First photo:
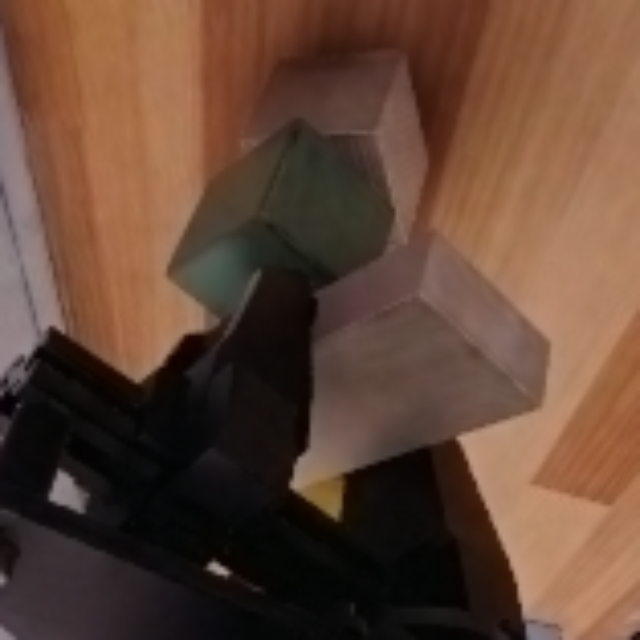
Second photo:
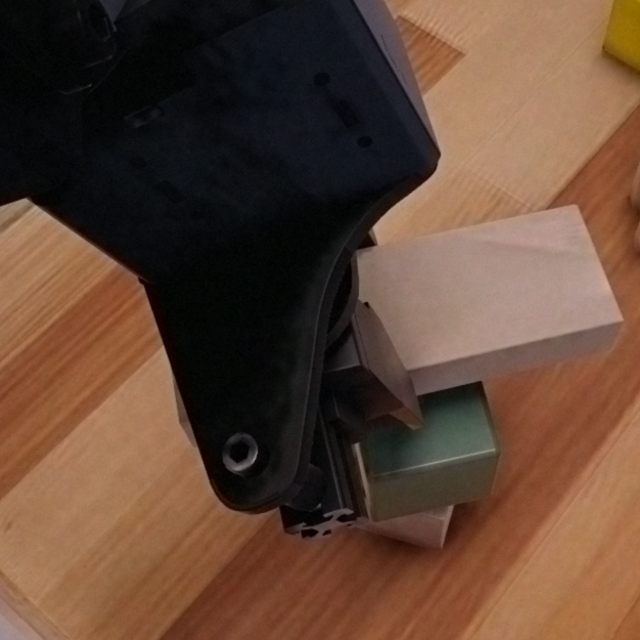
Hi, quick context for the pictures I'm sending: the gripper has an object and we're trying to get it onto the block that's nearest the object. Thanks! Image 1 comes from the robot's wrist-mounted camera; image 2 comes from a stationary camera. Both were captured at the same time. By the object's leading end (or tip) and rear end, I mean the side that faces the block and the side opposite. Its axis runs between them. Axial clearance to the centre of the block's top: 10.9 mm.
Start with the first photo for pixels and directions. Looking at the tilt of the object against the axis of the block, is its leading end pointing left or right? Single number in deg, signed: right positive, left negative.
+1
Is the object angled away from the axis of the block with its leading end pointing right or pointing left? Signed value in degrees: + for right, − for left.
+1
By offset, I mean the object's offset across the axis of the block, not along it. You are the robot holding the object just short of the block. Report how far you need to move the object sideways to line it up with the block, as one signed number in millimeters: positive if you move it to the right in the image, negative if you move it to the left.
-12.8 mm
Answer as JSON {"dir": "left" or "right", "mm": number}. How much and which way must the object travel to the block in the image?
{"dir": "left", "mm": 12.8}
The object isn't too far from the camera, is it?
Yes, it is.
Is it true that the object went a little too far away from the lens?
Yes
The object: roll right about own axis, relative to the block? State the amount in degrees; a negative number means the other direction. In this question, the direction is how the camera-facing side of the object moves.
-1
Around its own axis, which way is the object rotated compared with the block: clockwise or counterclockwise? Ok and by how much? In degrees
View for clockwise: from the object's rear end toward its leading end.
counterclockwise, 1 deg
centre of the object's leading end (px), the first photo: (308, 372)
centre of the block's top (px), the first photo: (263, 295)
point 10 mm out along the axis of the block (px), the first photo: (248, 335)
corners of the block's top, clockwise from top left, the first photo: (158, 276), (257, 213), (372, 314), (269, 361)
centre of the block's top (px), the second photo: (420, 407)
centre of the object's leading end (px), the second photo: (392, 336)
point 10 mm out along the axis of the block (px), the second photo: (421, 388)
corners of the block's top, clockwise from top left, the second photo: (339, 363), (470, 335), (505, 453), (367, 485)
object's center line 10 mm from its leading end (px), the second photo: (391, 314)
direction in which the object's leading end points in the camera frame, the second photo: [-0.03, 0.46, 0.89]
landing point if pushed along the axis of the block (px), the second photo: (393, 359)
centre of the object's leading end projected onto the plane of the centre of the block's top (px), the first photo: (322, 328)
